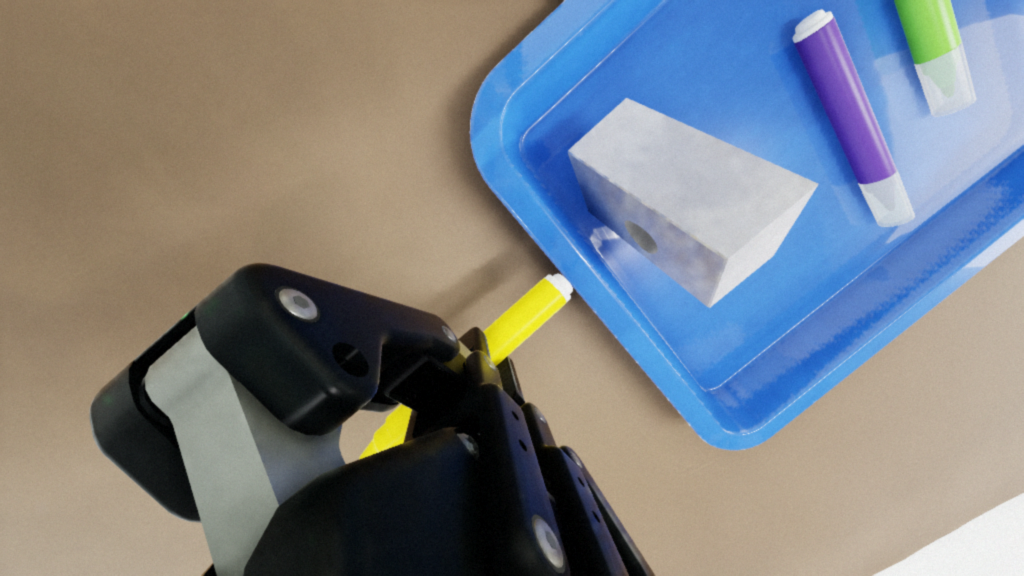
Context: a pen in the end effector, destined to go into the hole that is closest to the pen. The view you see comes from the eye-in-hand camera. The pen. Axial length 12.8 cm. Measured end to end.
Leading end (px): (566, 281)
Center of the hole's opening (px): (641, 237)
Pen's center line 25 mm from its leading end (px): (525, 317)
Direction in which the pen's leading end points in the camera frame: [0.75, -0.66, 0.05]
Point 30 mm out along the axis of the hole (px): (589, 281)
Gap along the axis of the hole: 37.7 mm
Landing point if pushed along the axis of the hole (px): (630, 226)

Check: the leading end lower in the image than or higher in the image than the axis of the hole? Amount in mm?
6.9 mm higher

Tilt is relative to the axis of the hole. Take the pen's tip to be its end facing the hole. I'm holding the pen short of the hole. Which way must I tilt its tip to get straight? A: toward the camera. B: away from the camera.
A
